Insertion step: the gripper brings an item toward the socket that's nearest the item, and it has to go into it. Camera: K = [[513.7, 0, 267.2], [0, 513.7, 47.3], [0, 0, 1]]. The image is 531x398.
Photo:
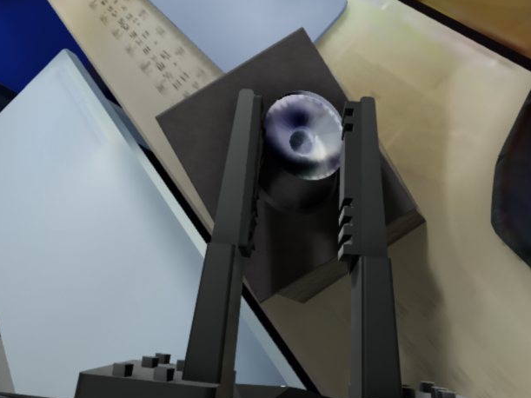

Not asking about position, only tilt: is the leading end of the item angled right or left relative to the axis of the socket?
Right

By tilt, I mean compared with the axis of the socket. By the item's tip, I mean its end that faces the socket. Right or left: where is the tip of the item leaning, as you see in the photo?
right

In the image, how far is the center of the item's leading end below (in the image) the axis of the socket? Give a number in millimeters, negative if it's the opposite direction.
-10.5

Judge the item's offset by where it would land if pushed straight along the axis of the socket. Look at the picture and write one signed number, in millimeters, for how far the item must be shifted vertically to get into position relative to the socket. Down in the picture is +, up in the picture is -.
+10.5 mm

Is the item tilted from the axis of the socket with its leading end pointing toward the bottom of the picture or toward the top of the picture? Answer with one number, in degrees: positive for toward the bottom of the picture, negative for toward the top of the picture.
-14.0
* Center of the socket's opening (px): [291, 166]
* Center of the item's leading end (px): [306, 130]
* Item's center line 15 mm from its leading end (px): [305, 147]
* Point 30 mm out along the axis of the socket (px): [287, 180]
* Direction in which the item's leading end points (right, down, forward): [0.10, -0.12, 0.99]
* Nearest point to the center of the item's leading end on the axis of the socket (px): [291, 168]
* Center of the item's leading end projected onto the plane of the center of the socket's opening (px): [306, 130]
